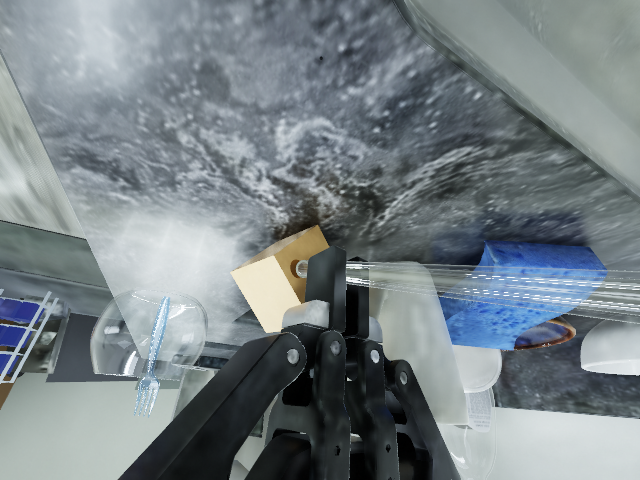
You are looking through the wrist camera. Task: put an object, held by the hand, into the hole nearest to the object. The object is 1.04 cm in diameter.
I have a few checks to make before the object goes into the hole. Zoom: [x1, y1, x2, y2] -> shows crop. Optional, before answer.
[250, 210, 350, 310]
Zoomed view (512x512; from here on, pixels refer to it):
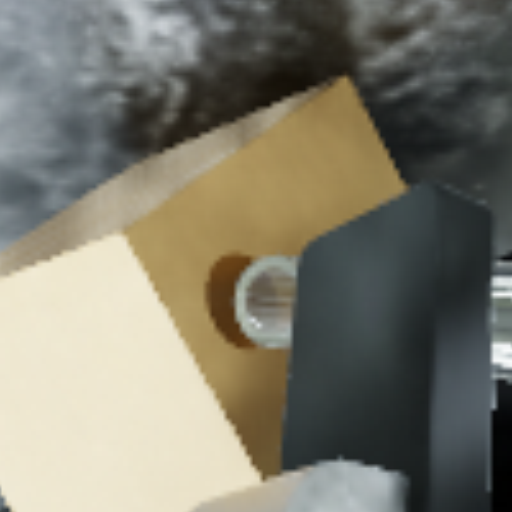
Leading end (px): (272, 300)
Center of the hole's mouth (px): (243, 301)
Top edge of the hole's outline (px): (229, 253)
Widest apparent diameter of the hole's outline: 100 px
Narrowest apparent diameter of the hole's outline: 70 px
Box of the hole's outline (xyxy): [206, 253, 278, 350]
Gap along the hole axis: 0.20 cm
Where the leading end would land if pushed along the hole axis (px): (260, 304)
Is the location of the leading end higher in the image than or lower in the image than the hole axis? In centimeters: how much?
0.09 cm lower
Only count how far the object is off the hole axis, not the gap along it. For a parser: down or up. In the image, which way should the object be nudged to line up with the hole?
up
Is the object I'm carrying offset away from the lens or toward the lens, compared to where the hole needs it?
It's offset away from the lens.
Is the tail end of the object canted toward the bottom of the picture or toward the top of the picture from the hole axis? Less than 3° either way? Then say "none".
Down
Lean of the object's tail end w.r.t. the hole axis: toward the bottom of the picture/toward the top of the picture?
Down
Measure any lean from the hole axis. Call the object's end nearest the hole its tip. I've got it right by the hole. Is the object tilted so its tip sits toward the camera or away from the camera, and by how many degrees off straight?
Tip away from the camera, 17°
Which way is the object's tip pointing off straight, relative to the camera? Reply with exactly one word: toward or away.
away
